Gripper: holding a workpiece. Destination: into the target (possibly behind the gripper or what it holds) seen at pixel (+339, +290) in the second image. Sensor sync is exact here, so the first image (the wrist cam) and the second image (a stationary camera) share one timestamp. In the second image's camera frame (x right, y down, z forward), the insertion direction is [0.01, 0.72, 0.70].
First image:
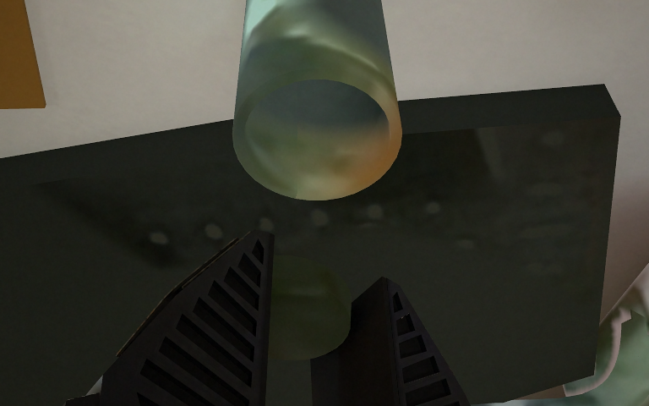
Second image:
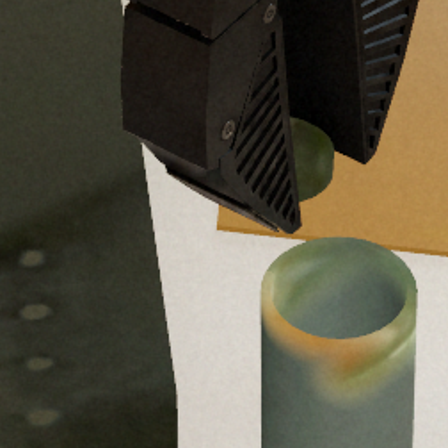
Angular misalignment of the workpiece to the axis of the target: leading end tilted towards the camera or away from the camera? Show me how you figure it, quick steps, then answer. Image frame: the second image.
Leading end at [278, 171]
10 mm back along its center line: [279, 137]
If it were straight, that would be at [278, 140]
The difference has a component of 2.4 px away from the camera
At about 2.89 px/mm, that's 2.4 / 2.89 = 0.8 mm
Its back end leans asin(0.8 / 10) = 5° that way, so its leading end points towards the camera
Final answer: towards
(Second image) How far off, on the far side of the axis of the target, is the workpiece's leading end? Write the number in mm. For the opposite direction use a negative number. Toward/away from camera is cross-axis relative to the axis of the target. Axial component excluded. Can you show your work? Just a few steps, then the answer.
The second image: leading end at [278, 171], target at [339, 290]
The first image: leading end at [288, 297], target at [317, 140]
Let g be the gap along the axis, d the offset away from the second image's camera, and s the offset to the right in the second image
s ≈ -14.5 mm
In the second image it looks 28.0 mm out along the axis: 0.71 g + 0.7 d + 0.01 s = 28.0
In the first image it looks -6.8 mm across the axis (right is positive): -1.0 d - 0.05 s = -6.8
Solving: g = 32.2 mm, d = 7.5 mm
Final answer: 7.5
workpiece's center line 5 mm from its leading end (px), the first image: [286, 316]
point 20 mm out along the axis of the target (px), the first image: [319, 203]
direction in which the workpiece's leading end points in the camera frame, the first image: [0.06, -0.68, 0.73]
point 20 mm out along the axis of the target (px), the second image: [339, 230]
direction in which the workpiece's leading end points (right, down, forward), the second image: [-0.02, 0.77, 0.63]
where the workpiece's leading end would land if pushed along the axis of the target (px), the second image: [279, 268]
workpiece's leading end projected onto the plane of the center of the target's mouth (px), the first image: [290, 190]
